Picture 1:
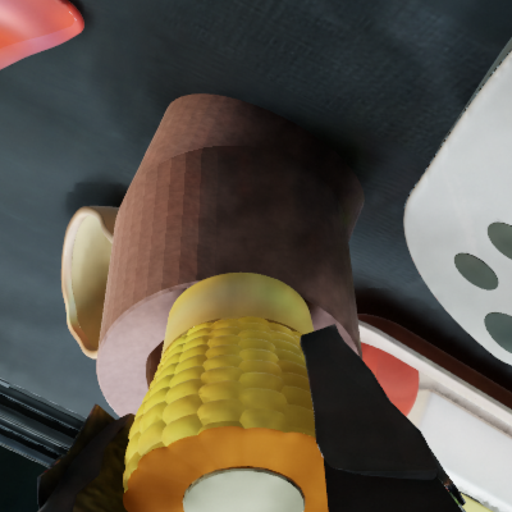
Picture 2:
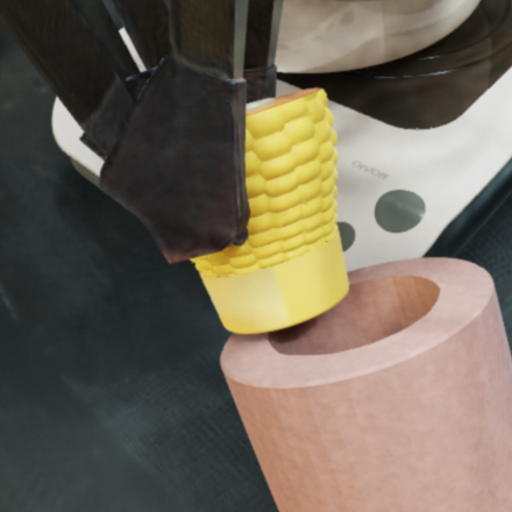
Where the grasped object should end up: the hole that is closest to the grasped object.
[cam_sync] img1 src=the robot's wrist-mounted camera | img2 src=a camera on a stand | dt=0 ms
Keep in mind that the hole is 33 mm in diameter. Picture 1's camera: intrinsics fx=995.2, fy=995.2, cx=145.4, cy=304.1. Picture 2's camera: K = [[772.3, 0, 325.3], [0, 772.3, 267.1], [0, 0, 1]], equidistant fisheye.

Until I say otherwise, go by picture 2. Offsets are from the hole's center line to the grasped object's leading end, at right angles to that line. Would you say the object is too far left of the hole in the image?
Yes

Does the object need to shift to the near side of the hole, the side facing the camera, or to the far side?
near
